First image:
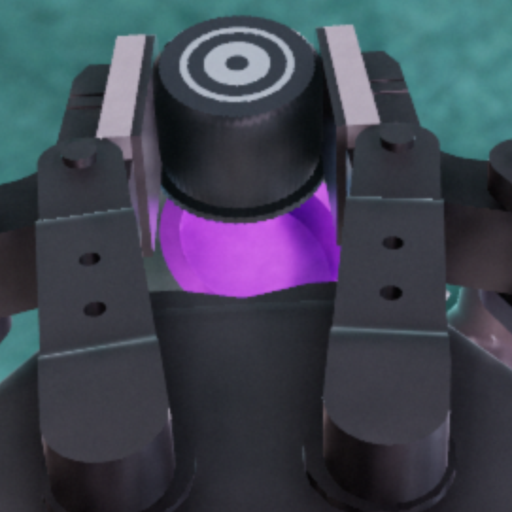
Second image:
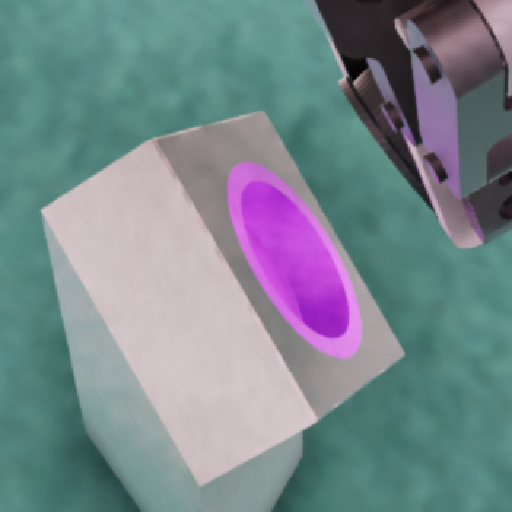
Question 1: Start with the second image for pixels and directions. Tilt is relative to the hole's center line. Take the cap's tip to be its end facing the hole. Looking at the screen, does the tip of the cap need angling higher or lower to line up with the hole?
Higher
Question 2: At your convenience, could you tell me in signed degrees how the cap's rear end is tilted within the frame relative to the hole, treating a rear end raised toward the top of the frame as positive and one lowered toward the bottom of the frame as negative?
+6°
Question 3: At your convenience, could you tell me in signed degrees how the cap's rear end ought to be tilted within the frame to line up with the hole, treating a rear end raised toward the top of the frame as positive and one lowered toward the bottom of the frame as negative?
-6°
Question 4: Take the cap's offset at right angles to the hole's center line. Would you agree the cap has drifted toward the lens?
No
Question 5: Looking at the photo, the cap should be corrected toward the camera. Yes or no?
Yes
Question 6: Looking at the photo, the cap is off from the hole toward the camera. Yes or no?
No
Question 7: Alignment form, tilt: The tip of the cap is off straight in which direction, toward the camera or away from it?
The tip is off straight by 13° toward the camera.
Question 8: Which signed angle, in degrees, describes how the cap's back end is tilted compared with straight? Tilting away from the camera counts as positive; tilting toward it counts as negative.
+13°
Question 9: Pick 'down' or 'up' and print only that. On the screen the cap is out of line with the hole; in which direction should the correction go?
down
